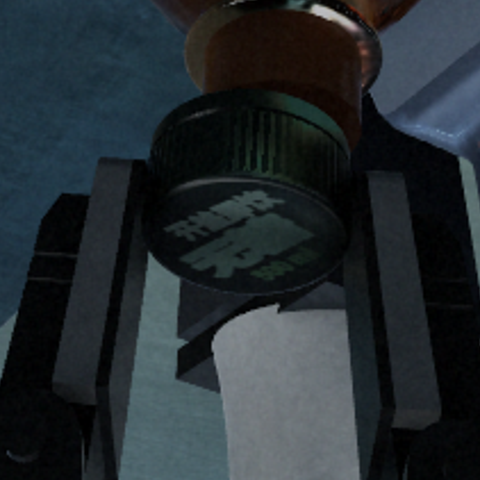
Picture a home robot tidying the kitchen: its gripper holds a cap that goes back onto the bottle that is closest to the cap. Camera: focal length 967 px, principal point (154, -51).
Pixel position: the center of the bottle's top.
(280, 130)
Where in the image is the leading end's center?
(249, 154)
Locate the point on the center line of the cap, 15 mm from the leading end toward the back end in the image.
(247, 237)
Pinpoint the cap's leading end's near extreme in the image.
(248, 87)
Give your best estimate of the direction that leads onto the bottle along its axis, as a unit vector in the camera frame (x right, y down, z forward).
[0.09, -0.69, 0.72]
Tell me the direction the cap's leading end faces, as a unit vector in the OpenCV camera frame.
[0.09, -0.64, 0.76]
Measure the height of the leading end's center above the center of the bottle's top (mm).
3 mm
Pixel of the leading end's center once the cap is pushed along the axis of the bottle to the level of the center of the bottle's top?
(249, 136)
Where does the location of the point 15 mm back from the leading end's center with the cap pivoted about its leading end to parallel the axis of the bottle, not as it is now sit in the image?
(247, 241)
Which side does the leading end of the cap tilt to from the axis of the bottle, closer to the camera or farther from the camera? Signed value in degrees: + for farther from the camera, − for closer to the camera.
4
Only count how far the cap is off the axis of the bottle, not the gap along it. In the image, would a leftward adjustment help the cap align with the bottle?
No
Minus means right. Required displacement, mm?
-5 mm
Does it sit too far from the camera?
Yes.
